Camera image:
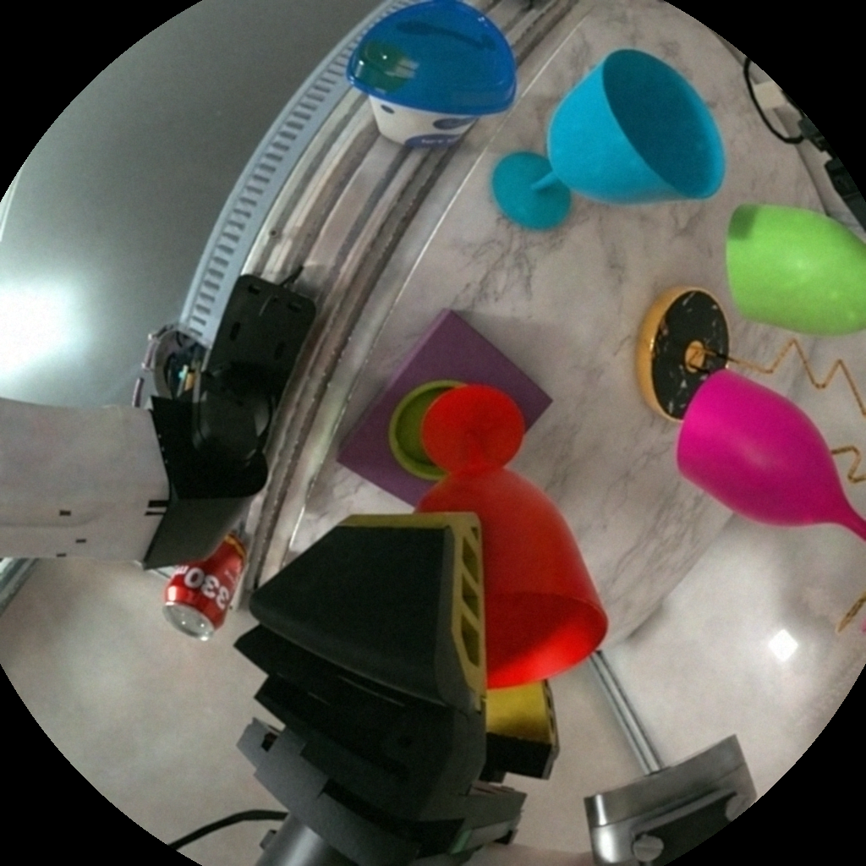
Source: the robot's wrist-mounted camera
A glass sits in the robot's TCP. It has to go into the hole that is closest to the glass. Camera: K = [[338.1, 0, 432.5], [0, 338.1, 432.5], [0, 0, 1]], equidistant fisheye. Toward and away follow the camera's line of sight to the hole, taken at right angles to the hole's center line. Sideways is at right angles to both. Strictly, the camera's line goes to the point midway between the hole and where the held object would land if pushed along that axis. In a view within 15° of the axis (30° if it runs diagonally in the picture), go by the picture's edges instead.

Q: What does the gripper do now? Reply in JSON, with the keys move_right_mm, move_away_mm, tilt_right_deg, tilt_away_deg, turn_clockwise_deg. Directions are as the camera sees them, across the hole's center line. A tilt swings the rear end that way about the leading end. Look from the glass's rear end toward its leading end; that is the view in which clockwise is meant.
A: {"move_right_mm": -19.7, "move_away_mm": 0.4, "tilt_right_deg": 12, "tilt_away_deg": 1, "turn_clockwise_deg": 0}
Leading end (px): (473, 433)
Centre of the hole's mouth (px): (443, 433)
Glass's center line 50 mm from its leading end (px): (477, 472)
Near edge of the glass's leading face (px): (450, 389)
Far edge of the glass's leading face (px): (492, 471)
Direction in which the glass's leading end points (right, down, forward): [0.05, -0.47, 0.88]
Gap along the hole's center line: 25.3 mm
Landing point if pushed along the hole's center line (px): (465, 421)
